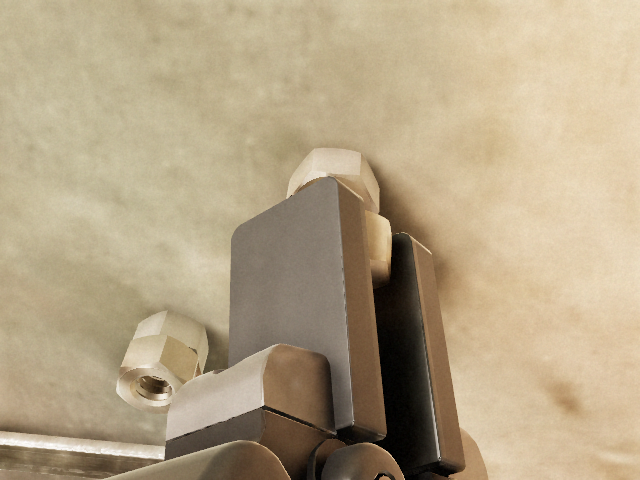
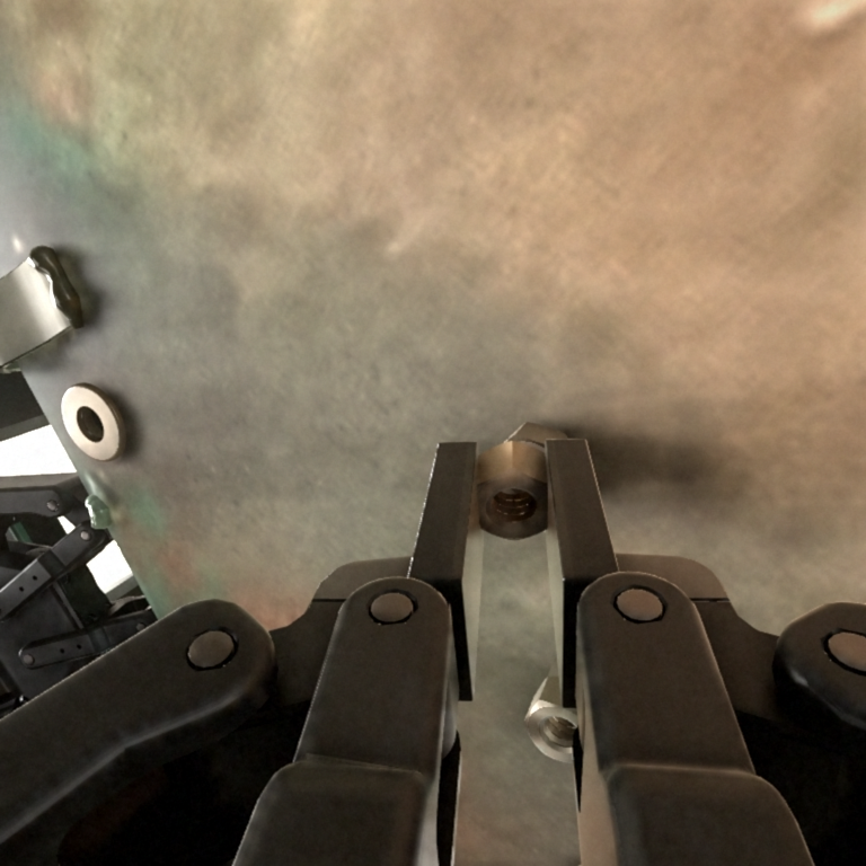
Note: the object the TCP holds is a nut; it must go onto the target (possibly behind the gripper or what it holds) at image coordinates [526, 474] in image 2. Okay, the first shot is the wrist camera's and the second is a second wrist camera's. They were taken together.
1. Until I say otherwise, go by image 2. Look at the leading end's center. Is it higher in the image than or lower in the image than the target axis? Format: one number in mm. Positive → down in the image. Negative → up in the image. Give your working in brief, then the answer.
Leading end at (513, 475), target at (526, 474)
Gap along the axis ≈ 8.2 mm
Pushed straight on, it lands at (526, 458)
Its miss has a component of 16.6 px up in the image
Scale that way ≈ 4.83 px/mm
Offset = 16.6 / 4.83 = 3.4 mm
Final answer: -3.4
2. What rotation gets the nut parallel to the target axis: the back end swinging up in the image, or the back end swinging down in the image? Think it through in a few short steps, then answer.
Leading end at (513, 475)
10 mm back along its center line: (513, 513)
If it were straight, that would be at (494, 499)
The difference has a component of 13.1 px down in the image
At about 5.42 px/mm, that's 13.1 / 5.42 = 2.4 mm
Its back end leans asin(2.4 / 10) = 14° that way, so its leading end points up in the image
Final answer: up
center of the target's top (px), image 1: (332, 209)
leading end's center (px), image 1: (346, 229)
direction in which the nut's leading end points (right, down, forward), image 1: [0.08, -0.87, 0.49]
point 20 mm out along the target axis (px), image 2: (490, 522)
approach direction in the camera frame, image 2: [0.42, -0.33, 0.85]
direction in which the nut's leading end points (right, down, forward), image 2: [0.10, -0.58, 0.81]
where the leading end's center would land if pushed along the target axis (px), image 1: (348, 200)
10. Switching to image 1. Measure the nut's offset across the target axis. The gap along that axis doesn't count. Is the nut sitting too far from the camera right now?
No
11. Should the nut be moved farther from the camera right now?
Yes
